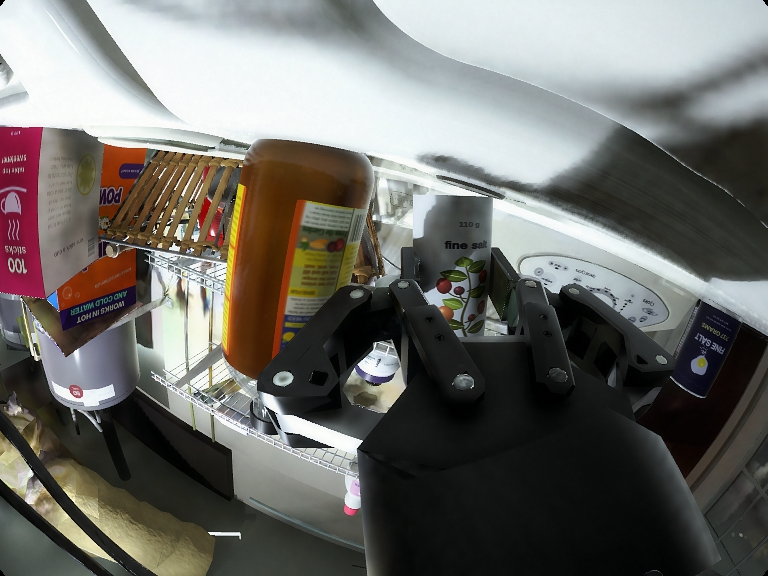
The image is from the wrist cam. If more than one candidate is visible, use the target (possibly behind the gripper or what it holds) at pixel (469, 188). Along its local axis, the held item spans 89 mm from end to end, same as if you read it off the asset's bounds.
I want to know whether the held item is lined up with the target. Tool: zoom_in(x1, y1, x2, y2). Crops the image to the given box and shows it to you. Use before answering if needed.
zoom_in(290, 100, 550, 360)
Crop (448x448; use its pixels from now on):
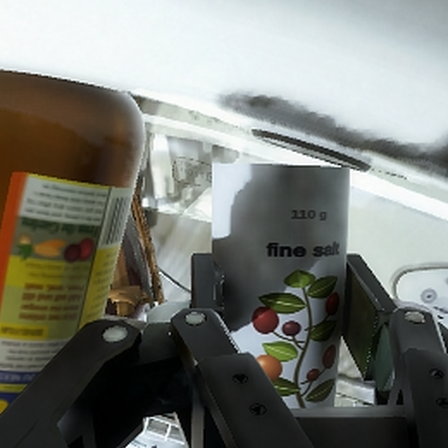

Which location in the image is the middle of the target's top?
(310, 152)

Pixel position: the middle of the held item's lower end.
(281, 164)

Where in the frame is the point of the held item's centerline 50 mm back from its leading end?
(276, 329)

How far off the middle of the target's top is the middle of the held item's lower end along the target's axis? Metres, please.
0.0069 m

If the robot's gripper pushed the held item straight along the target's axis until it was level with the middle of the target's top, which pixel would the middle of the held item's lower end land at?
(287, 142)

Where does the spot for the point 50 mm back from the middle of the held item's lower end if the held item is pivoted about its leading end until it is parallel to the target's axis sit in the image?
(232, 322)

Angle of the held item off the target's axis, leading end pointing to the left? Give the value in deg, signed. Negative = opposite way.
15.6

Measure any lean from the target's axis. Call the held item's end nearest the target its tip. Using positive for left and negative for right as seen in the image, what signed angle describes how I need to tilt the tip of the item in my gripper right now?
-15.6°

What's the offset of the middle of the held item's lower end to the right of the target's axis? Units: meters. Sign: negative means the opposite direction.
-0.0075

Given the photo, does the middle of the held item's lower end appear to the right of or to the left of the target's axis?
Left
